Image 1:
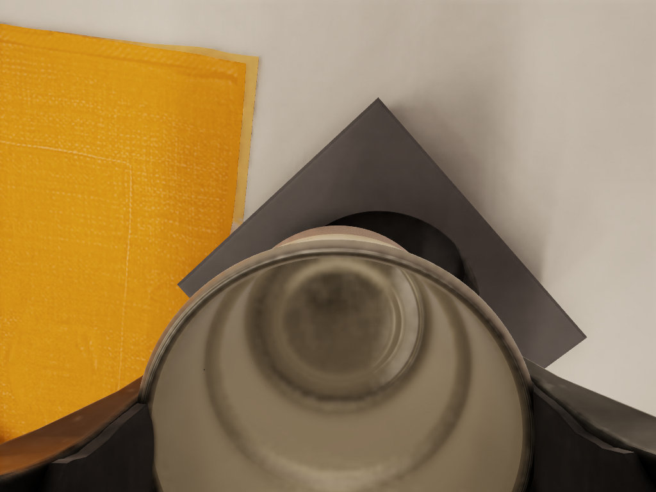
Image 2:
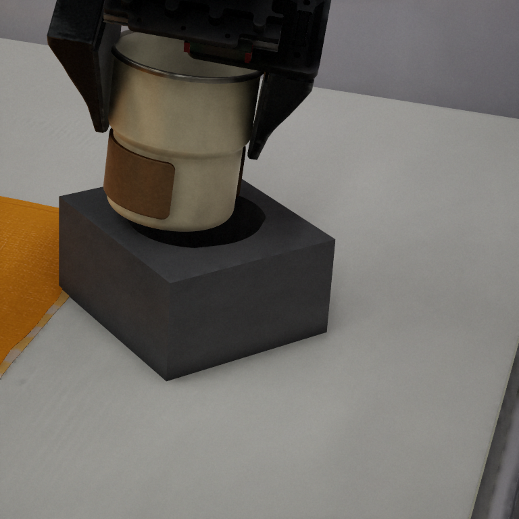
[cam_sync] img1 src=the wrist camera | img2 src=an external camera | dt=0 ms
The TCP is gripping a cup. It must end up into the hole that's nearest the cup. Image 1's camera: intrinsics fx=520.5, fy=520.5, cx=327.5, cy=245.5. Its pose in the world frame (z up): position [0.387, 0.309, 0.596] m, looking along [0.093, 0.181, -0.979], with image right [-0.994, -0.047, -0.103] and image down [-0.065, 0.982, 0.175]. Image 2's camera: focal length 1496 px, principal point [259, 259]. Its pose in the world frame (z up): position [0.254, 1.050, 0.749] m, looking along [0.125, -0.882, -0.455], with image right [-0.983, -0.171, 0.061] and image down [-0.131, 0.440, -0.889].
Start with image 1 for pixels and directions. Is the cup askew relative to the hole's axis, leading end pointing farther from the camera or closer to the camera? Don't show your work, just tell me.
farther
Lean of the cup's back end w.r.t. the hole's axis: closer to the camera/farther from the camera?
closer
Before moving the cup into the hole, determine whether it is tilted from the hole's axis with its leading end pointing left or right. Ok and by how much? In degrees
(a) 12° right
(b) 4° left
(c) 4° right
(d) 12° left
b
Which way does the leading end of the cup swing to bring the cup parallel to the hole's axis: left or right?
right
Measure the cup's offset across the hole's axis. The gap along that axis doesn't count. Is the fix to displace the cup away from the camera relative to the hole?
No
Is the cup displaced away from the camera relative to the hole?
Yes
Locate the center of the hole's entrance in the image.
[378, 310]
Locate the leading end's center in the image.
[337, 321]
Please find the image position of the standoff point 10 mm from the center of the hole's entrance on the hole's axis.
[377, 319]
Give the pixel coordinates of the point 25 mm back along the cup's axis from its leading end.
[337, 344]
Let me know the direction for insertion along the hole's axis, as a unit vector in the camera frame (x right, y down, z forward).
[0.10, -0.17, 0.98]
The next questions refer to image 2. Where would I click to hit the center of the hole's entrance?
[196, 216]
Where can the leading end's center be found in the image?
[169, 207]
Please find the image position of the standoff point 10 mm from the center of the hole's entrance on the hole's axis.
[197, 199]
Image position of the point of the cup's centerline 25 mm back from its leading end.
[175, 162]
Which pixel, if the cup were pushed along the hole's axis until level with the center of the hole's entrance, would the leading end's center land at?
[169, 216]
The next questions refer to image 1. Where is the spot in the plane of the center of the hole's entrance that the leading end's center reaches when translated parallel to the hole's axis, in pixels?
[338, 317]
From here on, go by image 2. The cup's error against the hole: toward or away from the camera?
Toward
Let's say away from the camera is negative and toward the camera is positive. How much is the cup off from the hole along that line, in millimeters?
+0.6 mm
